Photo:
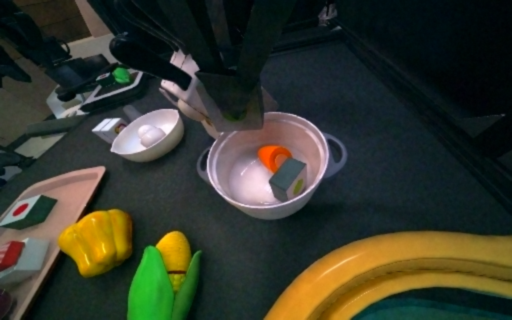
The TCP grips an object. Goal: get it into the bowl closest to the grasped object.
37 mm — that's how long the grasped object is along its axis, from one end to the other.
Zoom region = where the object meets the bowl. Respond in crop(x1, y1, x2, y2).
crop(130, 20, 380, 270)
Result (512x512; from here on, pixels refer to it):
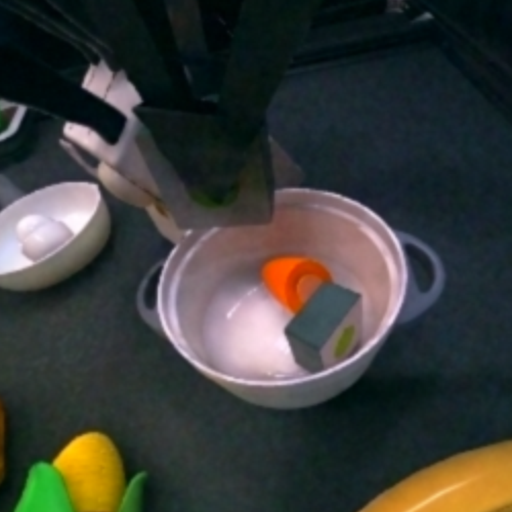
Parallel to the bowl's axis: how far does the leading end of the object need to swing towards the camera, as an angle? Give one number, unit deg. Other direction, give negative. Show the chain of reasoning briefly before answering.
Leading end at (228, 209)
10 mm back along its center line: (222, 187)
If it were straight, that would be at (221, 187)
The difference has a component of 0.2 px nearer to the camera
At about 1.54 px/mm, that's 0.2 / 1.54 = 0.1 mm
Its tail end leans asin(0.1 / 10) = 1° that way, so its leading end points further from the camera
Final answer: +1
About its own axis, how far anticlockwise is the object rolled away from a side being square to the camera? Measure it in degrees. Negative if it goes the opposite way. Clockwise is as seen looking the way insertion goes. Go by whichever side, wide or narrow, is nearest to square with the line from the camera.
-18
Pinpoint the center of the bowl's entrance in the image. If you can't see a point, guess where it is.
(273, 265)
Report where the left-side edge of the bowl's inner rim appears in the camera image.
(160, 296)
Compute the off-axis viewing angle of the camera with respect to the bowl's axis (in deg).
42
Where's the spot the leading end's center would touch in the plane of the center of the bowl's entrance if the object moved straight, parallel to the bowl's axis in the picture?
(247, 267)
